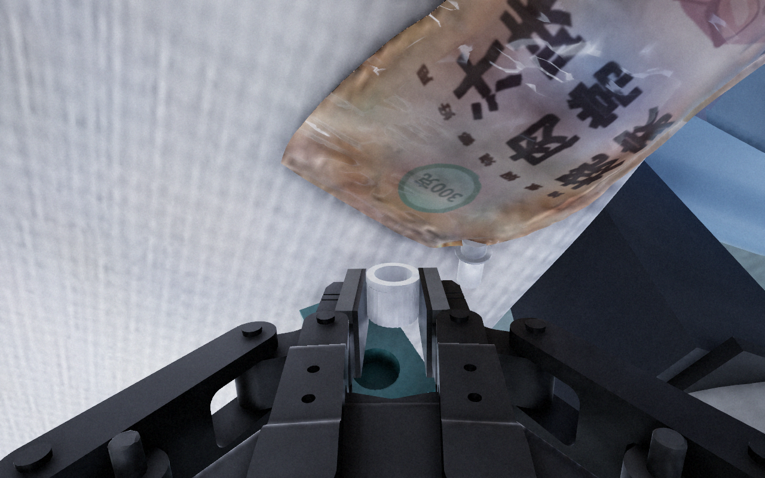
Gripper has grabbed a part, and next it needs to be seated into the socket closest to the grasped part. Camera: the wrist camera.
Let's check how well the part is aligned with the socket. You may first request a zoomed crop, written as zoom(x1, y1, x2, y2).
zoom(310, 300, 480, 470)
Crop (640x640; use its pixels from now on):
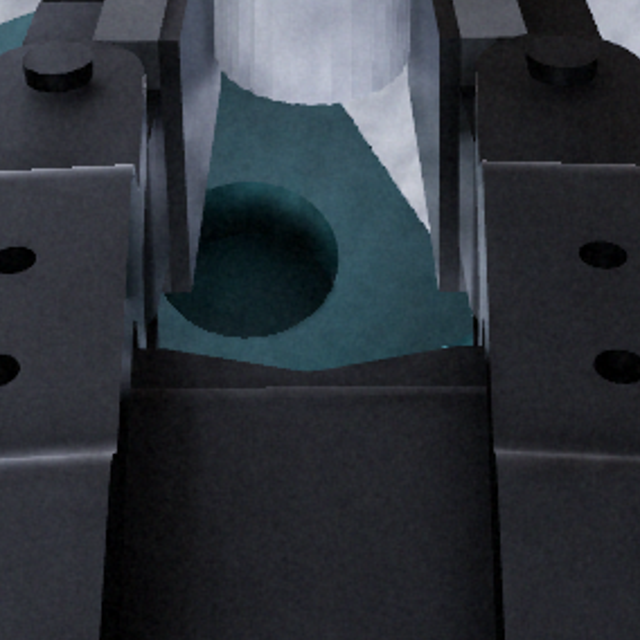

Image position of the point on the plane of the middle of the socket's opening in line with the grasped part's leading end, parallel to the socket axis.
[311, 259]

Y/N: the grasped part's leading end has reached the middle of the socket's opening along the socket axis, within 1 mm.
No

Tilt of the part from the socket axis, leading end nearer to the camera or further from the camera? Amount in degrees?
18° nearer

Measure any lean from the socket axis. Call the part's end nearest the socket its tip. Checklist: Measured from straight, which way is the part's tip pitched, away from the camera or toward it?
The tip is pitched 18° toward the camera.

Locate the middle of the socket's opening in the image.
[247, 256]

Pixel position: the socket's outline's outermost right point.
[338, 254]

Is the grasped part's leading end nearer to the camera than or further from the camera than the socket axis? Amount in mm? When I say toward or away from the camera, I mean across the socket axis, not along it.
0.5 mm nearer

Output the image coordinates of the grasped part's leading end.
[311, 56]
